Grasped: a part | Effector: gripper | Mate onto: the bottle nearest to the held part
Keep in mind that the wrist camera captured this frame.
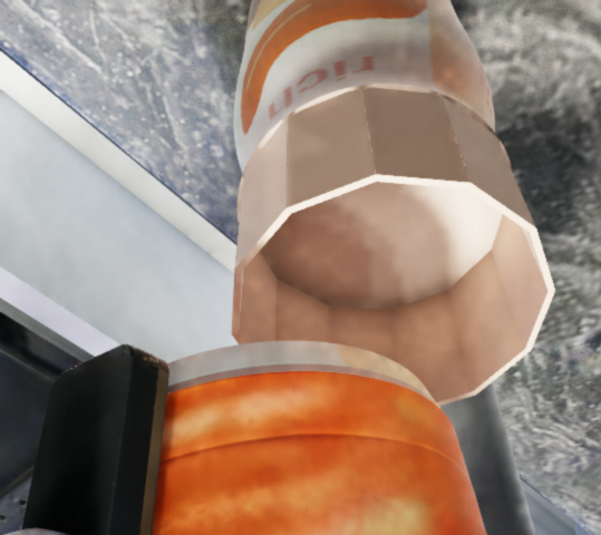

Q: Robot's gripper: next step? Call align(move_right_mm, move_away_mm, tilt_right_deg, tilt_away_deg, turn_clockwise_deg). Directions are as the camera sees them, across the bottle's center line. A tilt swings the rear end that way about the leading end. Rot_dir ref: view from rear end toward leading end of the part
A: align(26.3, -14.0, -6, -10, 0)
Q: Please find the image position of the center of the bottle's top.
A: [391, 313]
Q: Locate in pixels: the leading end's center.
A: [263, 444]
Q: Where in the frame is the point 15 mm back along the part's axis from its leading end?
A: [270, 520]
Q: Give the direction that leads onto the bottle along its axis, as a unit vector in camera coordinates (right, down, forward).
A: [-0.07, -0.63, 0.77]
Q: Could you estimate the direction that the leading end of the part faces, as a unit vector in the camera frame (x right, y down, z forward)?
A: [-0.16, -0.74, 0.65]
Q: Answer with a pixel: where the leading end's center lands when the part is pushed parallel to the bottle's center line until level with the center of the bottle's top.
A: [266, 368]
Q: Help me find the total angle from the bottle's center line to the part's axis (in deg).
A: 11 deg
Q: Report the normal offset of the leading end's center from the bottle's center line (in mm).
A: 29.7 mm
